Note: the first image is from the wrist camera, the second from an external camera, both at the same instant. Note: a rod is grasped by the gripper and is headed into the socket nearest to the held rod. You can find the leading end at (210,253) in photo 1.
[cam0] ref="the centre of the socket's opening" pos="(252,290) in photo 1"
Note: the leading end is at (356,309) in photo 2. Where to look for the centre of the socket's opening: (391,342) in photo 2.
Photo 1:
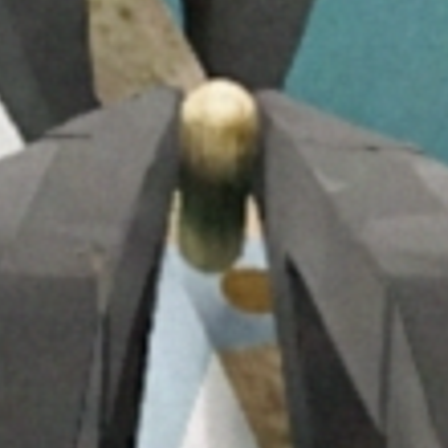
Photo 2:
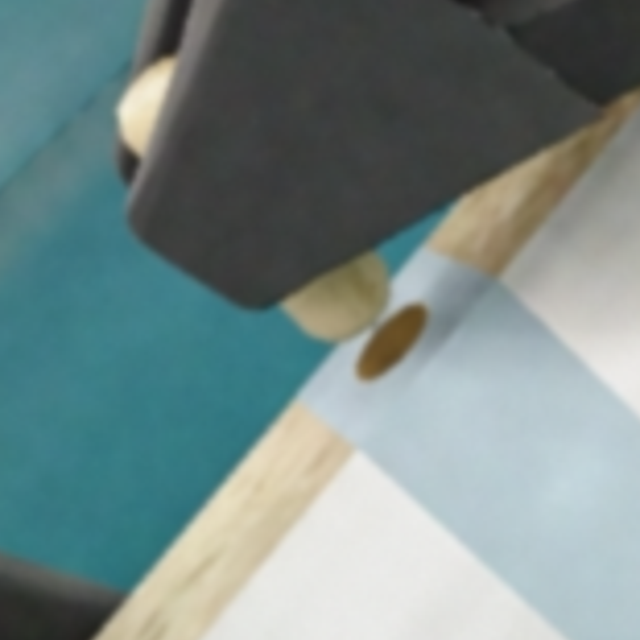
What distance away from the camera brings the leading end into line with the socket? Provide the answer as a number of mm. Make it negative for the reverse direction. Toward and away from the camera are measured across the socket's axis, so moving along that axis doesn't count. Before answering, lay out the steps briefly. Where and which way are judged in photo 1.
Photo 1: leading end at (210,253), socket at (252,290)
Photo 2: leading end at (356,309), socket at (391,342)
Let g be the gap along the axis, d the offset away from photo 1's camera, and s the offset to the right in photo 1
s ≈ -5.9 mm
In photo 1 it looks 2.6 mm out along the axis: 0.73 g + 0.69 d + 0.01 s = 2.6
In photo 2 it looks -0.1 mm across the axis (down is positive): 0.89 d - 0.46 s = -0.1
Solving: g = 6.6 mm, d = -3.2 mm
=> 3.2

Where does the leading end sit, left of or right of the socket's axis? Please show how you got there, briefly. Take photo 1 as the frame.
Leading end at (210,253), socket at (252,290)
Gap along the axis ≈ 6.8 mm
Pushed straight in, it lands at (198,294)
Its miss has a component of 49.9 px left
Scale that way ≈ 8.44 px/mm
Offset = 49.9 / 8.44 = 5.9 mm
=> Left

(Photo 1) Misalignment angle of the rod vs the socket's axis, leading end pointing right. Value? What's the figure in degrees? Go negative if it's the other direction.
7

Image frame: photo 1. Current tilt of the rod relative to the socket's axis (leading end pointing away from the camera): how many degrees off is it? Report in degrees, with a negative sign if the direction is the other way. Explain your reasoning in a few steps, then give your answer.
Leading end at (210,253)
20 mm back along its center line: (218,136)
If it were straight, that would be at (247,120)
The difference has a component of 19.7 px closer to the camera
At about 5.81 px/mm, that's 19.7 / 5.81 = 3.4 mm
Its tail end leans asin(3.4 / 20) = 10° that way, so its leading end points farther from the camera
=> 10
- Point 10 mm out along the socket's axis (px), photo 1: (270,230)
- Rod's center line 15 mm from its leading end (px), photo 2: (237,179)
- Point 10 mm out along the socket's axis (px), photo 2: (302,264)
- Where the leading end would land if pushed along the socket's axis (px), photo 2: (418,363)
